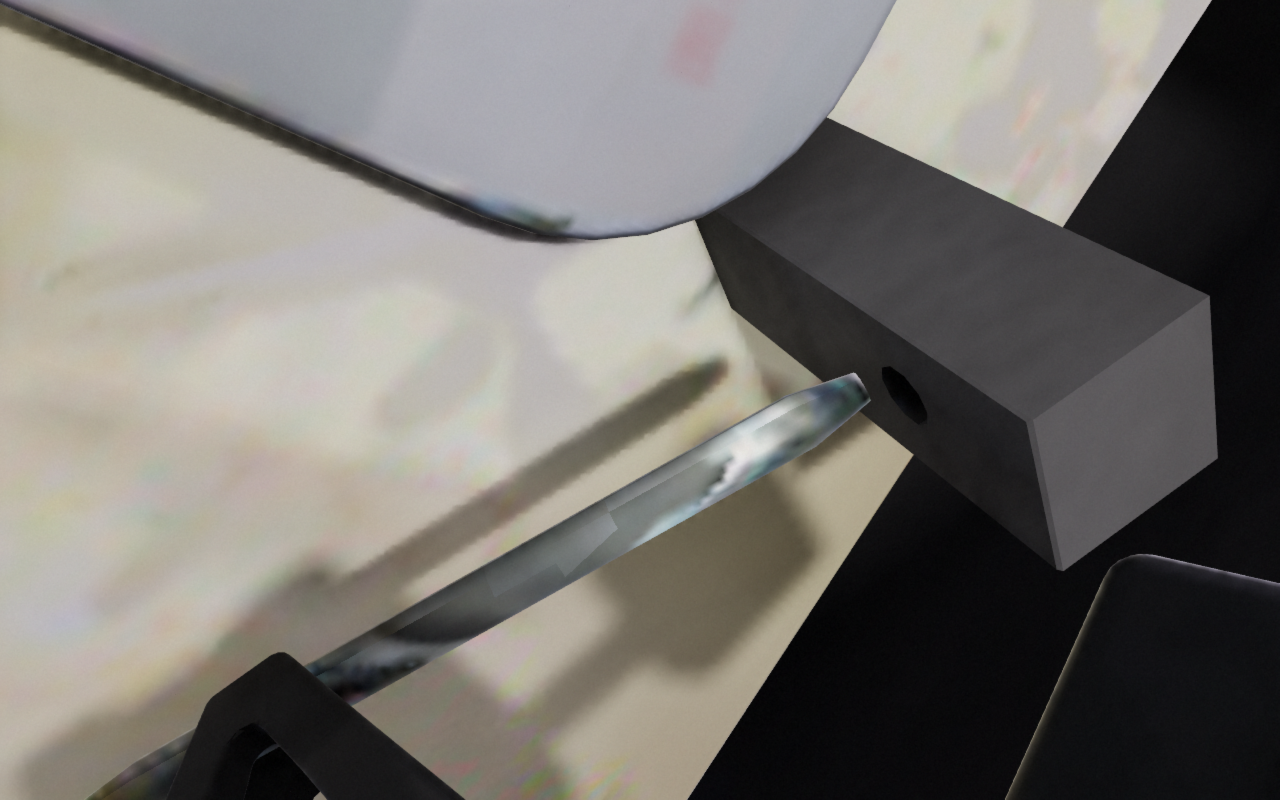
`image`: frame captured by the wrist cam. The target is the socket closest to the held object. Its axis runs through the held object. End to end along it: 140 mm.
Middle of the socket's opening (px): (904, 395)
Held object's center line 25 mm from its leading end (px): (719, 465)
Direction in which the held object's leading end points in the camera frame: [0.87, -0.49, -0.05]
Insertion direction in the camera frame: [0.83, -0.55, 0.13]
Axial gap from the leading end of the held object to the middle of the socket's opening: 5 mm
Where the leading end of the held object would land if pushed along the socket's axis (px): (887, 369)
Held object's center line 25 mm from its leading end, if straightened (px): (729, 476)
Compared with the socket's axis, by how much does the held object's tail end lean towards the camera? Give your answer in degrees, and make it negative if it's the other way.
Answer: -10
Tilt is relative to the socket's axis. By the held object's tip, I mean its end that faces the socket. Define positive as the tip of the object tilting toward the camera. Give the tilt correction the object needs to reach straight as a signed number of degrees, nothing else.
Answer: -10
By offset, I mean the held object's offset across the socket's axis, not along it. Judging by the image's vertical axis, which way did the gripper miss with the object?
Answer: Up
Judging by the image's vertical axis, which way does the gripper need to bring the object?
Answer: Down
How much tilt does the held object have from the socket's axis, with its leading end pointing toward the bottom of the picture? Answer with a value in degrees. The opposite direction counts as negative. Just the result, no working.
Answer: +5
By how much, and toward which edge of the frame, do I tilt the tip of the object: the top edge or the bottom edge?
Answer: 5° toward the top edge
